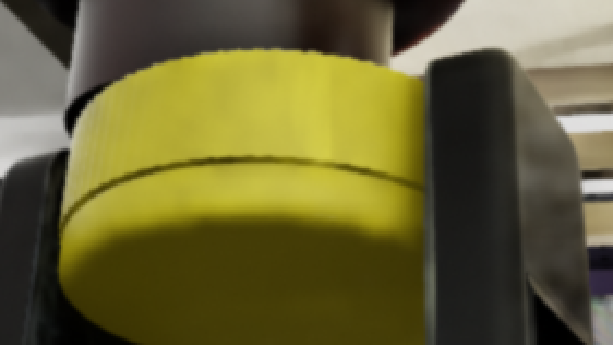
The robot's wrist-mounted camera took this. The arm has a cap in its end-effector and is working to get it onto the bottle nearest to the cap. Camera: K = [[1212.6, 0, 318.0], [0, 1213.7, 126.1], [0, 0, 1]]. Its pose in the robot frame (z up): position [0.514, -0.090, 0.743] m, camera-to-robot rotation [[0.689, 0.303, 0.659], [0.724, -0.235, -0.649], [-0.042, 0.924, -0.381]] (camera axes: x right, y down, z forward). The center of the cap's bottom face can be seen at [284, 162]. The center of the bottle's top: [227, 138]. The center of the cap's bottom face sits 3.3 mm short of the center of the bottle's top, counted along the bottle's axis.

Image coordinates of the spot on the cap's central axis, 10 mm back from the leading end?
[278, 258]

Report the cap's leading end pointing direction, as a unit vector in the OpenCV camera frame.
[0.04, -0.87, 0.49]

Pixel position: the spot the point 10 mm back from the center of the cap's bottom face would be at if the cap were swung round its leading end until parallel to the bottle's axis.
[278, 263]

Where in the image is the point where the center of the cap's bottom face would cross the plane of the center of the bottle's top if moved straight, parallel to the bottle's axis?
[286, 130]

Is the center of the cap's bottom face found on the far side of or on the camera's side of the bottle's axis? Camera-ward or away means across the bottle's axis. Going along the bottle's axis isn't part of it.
camera's side

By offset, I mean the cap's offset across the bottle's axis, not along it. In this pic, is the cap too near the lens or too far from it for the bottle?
Too near

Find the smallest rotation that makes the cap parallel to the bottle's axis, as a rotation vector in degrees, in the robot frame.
[5, 5, 0]

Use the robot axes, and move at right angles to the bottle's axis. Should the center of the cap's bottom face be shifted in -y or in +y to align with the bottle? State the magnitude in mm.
-y, 6 mm

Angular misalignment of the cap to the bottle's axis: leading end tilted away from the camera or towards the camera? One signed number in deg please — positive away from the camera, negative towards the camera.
7.0

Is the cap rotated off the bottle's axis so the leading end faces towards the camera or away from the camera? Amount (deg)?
away, 7.0°

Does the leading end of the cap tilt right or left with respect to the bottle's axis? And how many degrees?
right, 0.2°

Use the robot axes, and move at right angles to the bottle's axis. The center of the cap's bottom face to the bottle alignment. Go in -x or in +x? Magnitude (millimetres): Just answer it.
-x, 2 mm

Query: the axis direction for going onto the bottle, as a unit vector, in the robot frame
[0.00, 0.00, -1.00]
